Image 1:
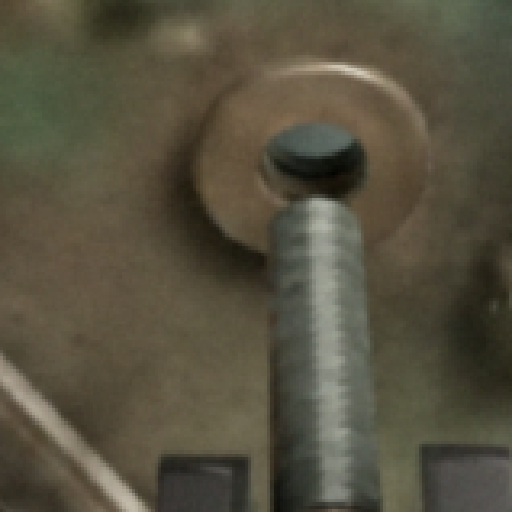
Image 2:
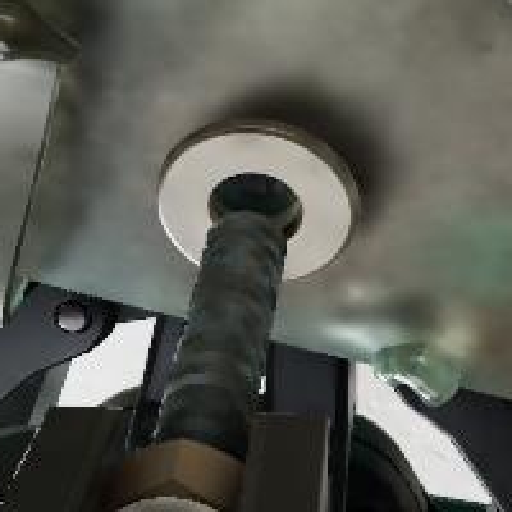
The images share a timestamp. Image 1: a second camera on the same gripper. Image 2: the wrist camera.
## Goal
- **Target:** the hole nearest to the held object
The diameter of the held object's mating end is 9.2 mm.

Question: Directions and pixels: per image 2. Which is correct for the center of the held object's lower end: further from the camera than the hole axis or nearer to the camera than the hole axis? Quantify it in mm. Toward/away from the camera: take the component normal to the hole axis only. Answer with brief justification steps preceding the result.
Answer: Image 2: leading end at [247, 241], hole at [255, 210]
Image 1: leading end at [314, 228], hole at [312, 169]
Let g be the gap along the axis, d the offset away from image 2's camera, and s the offset to the right in image 2
s ≈ -0.1 mm
In image 2 it looks 3.5 mm out along the axis: 0.65 g + 0.76 d = 3.5
In image 1 it looks 5.7 mm out along the axis: 0.56 g - 0.8 d - 0.22 s = 5.7
Solving: g = 7.5 mm, d = -1.8 mm
=> Nearer, 1.8 mm
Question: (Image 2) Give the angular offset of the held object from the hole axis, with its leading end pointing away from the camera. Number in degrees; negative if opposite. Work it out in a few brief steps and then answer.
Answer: Leading end at [247, 241]
30 mm back along its center line: [204, 427]
If it were straight, that would be at [199, 448]
The difference has a component of 20.3 px nearer to the camera
At about 7.4 px/mm, that's 20.3 / 7.4 = 2.7 mm
Its tail end leans asin(2.7 / 30) = 5° that way, so its leading end points further from the camera
=> 5
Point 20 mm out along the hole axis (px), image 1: [323, 295]
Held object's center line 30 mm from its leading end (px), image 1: [324, 469]
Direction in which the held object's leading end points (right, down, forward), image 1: [-0.05, -0.68, 0.73]
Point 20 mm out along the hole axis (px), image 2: [227, 332]
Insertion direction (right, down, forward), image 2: [0.07, -0.48, 0.87]
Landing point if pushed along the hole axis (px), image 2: [257, 198]
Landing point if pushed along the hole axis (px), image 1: [310, 184]
